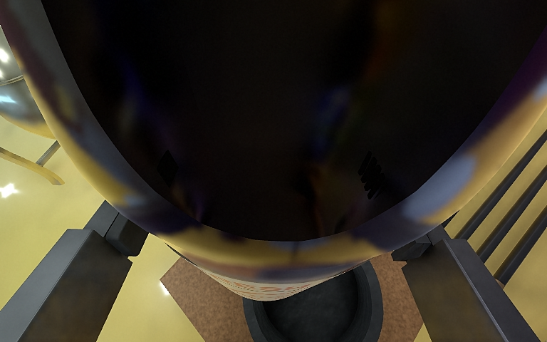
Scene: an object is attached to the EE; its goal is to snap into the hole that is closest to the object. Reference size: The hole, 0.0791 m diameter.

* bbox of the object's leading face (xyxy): [217, 194, 313, 292]
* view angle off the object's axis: 16°
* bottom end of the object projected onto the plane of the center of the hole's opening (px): [269, 239]
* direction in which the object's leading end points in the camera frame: [-0.06, 0.56, 0.83]
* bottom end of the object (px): [266, 237]

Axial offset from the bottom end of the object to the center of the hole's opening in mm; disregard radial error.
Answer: Hard to tell from nearly end-on: about 8 to 25 mm. A side view would settle it.

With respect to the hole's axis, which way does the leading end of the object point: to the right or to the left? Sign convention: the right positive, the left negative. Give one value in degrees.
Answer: -10
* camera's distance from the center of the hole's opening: 16.0 cm

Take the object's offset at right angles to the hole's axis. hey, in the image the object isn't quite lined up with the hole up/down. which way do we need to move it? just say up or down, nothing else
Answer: down

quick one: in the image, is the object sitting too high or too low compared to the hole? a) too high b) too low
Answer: a
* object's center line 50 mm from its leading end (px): [269, 206]
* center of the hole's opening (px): [309, 290]

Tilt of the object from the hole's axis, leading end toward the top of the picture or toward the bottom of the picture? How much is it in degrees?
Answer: down, 11°

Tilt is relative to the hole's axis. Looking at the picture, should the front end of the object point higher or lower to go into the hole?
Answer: higher
